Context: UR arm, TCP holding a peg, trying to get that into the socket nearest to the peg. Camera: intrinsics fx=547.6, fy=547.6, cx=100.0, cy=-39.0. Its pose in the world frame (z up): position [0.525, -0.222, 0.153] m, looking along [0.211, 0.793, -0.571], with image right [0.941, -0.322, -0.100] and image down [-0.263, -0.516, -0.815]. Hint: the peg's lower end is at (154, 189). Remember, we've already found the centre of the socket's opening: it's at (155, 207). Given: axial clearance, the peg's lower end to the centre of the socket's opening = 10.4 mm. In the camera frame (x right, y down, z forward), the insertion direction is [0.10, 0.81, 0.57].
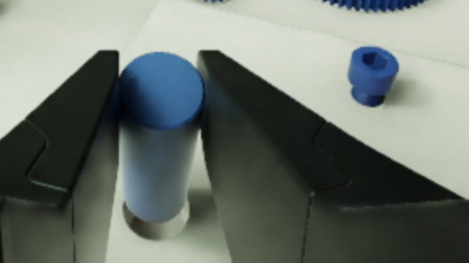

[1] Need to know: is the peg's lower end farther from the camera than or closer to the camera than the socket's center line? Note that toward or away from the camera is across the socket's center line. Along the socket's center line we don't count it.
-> closer

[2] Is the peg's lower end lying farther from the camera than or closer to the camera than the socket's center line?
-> closer

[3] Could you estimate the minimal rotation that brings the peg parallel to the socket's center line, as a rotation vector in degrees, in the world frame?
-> [-13, 1, 0]

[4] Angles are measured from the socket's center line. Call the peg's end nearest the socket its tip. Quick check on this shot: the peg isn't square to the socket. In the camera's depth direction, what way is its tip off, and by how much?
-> Away from the camera, 12°

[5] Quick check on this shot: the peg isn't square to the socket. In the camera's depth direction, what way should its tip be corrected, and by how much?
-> Toward the camera, 12°

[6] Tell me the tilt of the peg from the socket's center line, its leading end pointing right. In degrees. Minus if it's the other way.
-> -3

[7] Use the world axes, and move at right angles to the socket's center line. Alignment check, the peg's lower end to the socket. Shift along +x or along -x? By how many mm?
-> 0 mm

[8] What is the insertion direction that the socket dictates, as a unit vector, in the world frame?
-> [0.00, 0.00, -1.00]

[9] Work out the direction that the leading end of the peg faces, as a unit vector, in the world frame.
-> [0.02, 0.22, -0.98]

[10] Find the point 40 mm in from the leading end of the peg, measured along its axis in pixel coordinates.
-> (159, 111)

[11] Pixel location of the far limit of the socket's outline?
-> (153, 178)

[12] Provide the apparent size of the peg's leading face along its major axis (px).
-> 67 px

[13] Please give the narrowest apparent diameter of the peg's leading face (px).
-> 63 px

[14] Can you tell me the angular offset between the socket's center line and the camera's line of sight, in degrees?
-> 31 degrees

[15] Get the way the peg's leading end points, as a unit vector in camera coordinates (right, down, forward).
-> [0.05, 0.68, 0.73]

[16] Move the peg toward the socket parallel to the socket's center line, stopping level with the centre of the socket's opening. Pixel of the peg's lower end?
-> (156, 213)
